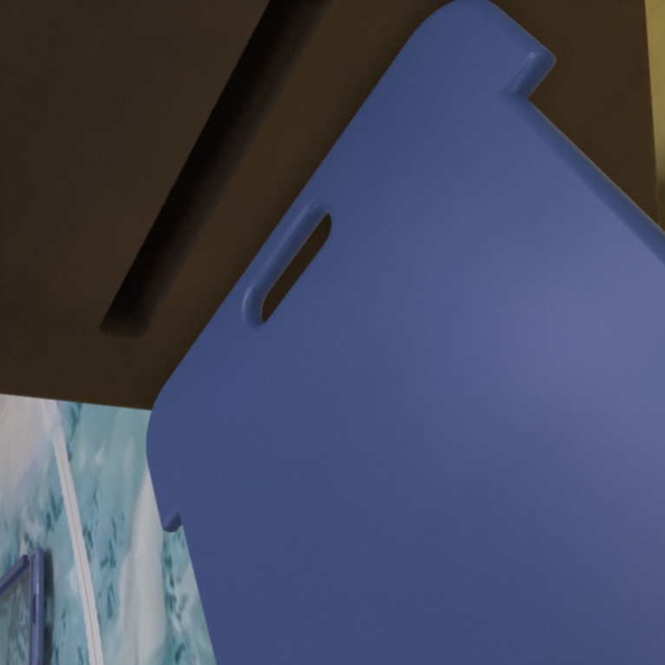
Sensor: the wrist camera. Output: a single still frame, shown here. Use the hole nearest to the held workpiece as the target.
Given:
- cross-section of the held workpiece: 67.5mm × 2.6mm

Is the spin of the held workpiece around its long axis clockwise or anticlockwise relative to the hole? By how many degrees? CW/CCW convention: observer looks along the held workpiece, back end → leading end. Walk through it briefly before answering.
Across its leading end, its midline runs from [159, 400] to [432, 16]
Matched to the hole, that would run from [174, 403] to [417, 6]
So it's rolled about 4° clockwise
Answer: Clockwise, 4 degrees

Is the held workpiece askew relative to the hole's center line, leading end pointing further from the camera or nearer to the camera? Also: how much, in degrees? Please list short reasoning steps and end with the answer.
If it were straight, the held workpiece would be seen about 42° from end-on
It's seen about 40° from end-on
Its back end leans 42 - 40 = 2° nearer to the camera, so its leading end points further from the camera
Answer: Further, 2 degrees

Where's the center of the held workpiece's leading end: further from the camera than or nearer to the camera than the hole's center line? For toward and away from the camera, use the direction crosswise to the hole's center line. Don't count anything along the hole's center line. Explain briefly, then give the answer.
Leading end at [277, 234], hole at [226, 138]
Gap along the axis ≈ 17.4 mm
Pushed straight in, it lands at [237, 153]
Its miss has a component of 17.6 px further from the camera
Scale that way ≈ 6.51 px/mm
Offset = 17.6 / 6.51 = 2.7 mm
Answer: Further

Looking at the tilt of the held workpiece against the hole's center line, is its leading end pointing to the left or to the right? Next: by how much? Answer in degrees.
0 degrees
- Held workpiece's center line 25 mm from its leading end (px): [351, 387]
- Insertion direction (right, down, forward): [-0.35, -0.69, 0.64]
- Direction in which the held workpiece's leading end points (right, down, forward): [-0.33, -0.67, 0.66]
